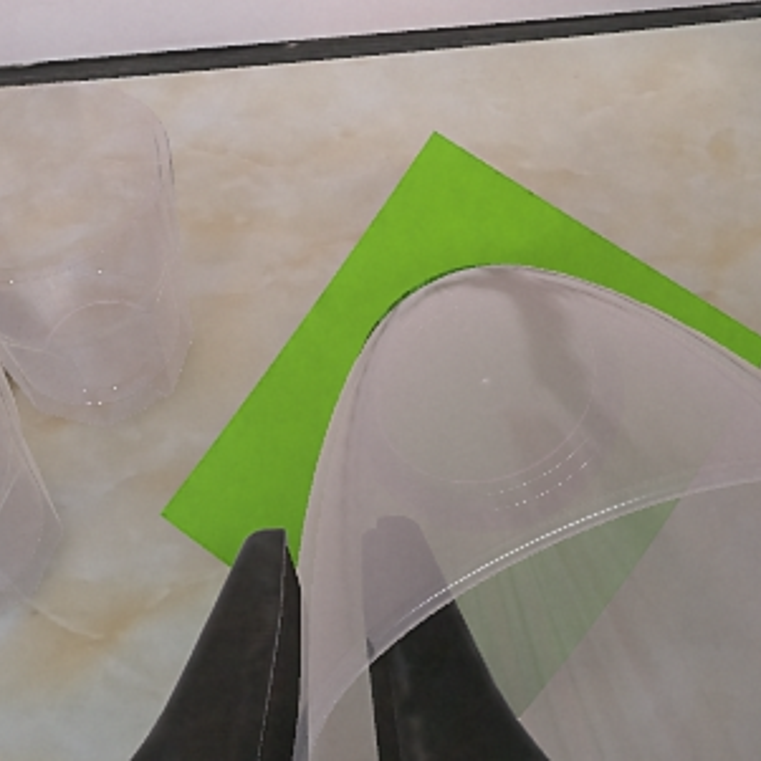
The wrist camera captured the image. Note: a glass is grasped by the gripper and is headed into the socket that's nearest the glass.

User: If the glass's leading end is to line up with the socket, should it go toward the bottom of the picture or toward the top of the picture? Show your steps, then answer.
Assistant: Leading end at (487, 388), socket at (488, 399)
Gap along the axis ≈ 31.0 mm
Pushed straight in, it lands at (476, 381)
Its miss has a component of 18.5 px toward the top of the picture
Scale that way ≈ 4.71 px/mm
Offset = 18.5 / 4.71 = 3.9 mm
Final answer: Down

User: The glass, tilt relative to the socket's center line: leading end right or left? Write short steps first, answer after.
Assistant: Leading end at (487, 388)
50 mm back along its center line: (570, 572)
If it were straight, that would be at (518, 408)
The difference has a component of 58.8 px right
At about 8.08 px/mm, that's 58.8 / 8.08 = 7.3 mm
Its tail end leans asin(7.3 / 50) = 8° that way, so its leading end points left
Final answer: Left

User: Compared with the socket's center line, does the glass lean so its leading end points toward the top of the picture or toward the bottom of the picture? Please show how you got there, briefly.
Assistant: Leading end at (487, 388)
50 mm back along its center line: (570, 572)
If it were straight, that would be at (518, 408)
The difference has a component of 175.8 px toward the bottom of the picture
At about 7.75 px/mm, that's 175.8 / 7.75 = 22.7 mm
Its tail end leans asin(22.7 / 50) = 27° that way, so its leading end points toward the top of the picture
Final answer: Up

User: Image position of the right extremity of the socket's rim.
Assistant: (623, 390)

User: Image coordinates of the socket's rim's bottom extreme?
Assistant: (489, 532)

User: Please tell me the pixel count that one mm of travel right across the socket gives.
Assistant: 4.8

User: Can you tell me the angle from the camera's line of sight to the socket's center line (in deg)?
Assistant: 6

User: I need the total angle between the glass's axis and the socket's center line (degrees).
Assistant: 28
